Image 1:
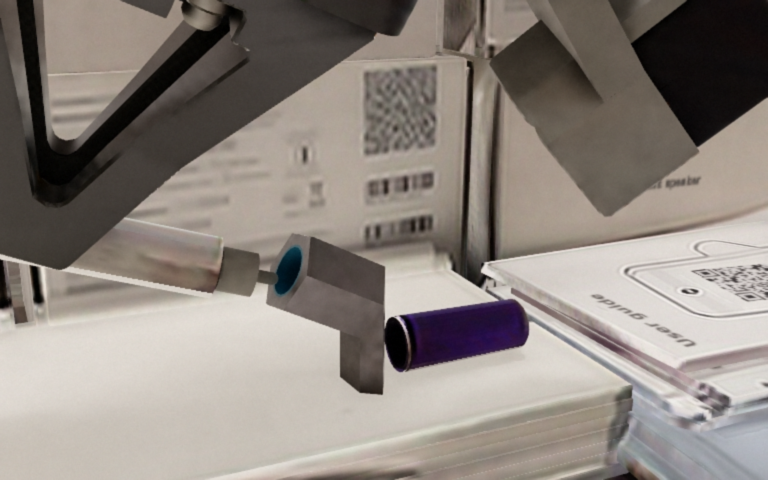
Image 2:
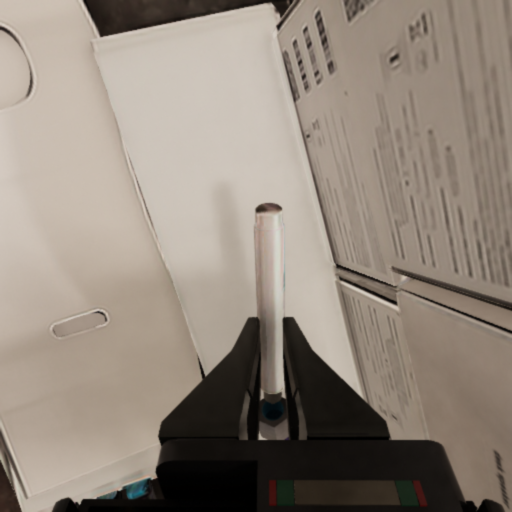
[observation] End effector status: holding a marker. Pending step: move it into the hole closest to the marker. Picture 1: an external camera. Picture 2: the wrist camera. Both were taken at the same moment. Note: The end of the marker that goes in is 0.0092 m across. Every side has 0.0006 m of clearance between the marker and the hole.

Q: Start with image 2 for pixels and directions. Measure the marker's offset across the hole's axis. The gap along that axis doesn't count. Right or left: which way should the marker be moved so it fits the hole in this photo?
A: left
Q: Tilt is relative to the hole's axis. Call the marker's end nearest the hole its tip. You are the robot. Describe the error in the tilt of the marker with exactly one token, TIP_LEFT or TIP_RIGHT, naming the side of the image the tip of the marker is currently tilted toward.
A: TIP_LEFT
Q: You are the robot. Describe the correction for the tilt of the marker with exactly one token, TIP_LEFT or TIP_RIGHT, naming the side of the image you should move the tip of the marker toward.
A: TIP_RIGHT
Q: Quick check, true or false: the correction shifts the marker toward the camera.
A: True
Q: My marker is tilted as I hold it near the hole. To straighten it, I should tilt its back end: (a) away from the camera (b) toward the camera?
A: b
